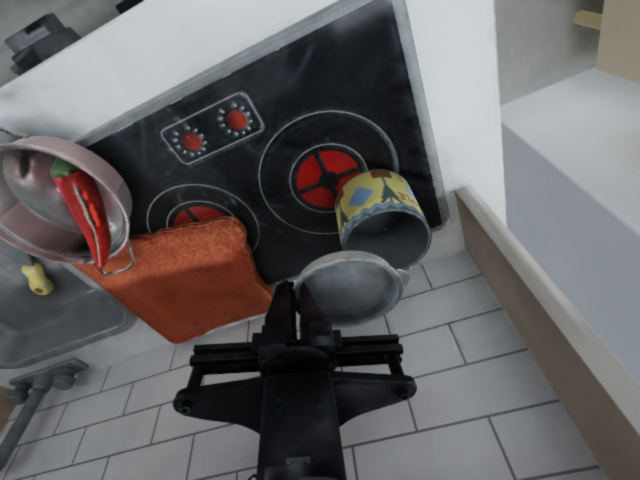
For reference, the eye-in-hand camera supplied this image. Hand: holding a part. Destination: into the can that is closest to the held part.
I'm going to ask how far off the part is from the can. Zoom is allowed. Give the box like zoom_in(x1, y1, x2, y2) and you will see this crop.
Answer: zoom_in(210, 110, 480, 380)
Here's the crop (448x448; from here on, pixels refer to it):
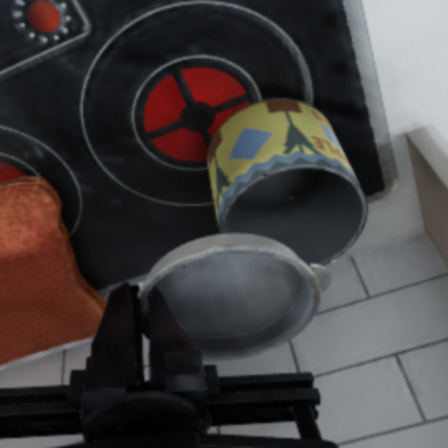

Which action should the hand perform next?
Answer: Swing the part's rear end 3.0° toward the camera, pivoting on its leading end. Shift the part 32 mm right and 15 mm away from the camera. Then slide it straight in.
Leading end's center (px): (224,288)
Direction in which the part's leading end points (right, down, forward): [-0.07, -0.69, 0.72]
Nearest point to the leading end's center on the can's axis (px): (316,295)
